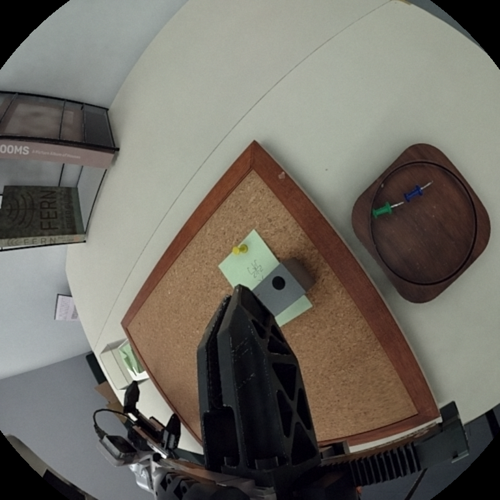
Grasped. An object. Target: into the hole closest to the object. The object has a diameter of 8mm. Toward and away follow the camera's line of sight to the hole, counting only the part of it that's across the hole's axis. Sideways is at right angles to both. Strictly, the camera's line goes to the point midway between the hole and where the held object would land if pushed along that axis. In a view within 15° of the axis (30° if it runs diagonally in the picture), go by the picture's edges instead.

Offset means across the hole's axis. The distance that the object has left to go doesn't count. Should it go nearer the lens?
No
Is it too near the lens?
Yes
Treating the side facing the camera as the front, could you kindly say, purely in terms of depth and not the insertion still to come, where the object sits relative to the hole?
In front of it
